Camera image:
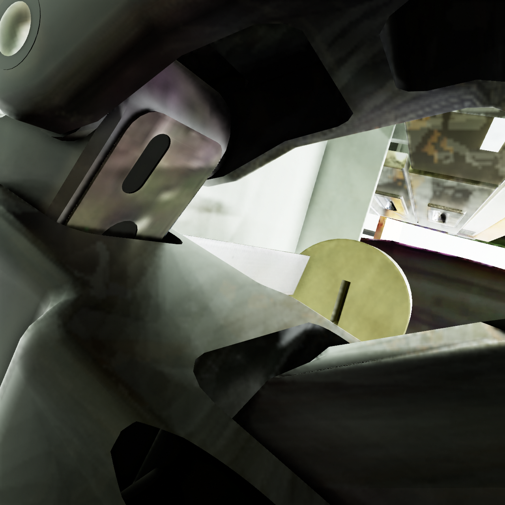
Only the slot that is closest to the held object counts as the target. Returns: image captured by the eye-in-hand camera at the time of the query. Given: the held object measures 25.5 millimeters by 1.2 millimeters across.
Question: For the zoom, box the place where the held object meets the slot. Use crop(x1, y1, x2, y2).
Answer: crop(190, 180, 360, 350)
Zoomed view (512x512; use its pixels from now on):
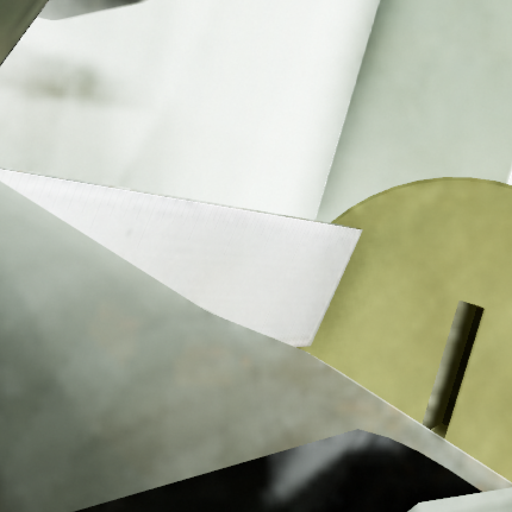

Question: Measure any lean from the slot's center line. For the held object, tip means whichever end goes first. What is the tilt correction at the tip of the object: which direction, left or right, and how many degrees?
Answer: Left, 6°

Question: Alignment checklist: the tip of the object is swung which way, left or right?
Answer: right

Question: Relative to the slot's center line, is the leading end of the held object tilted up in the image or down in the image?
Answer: Down

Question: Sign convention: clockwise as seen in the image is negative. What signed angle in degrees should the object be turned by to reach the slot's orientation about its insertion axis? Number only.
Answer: 8

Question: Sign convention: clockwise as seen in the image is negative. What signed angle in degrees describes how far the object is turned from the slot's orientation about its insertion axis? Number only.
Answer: -8

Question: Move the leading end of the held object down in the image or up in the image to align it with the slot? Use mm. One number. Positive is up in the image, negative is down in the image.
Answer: -17

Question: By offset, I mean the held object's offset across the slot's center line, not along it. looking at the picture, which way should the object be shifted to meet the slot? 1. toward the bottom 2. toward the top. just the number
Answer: 1
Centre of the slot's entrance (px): (450, 373)
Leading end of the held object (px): (334, 287)
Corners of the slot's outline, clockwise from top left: (459, 299), (484, 307), (441, 448), (417, 438)
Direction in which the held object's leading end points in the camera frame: [0.50, 0.07, 0.86]

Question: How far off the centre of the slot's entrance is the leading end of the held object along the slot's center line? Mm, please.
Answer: Unclear from nearly end-on: about 0 to 24 mm. A look from the side would help.
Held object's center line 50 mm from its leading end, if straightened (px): (240, 294)
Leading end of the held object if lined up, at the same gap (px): (435, 380)
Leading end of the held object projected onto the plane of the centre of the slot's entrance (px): (354, 285)
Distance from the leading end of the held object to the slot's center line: 26 mm
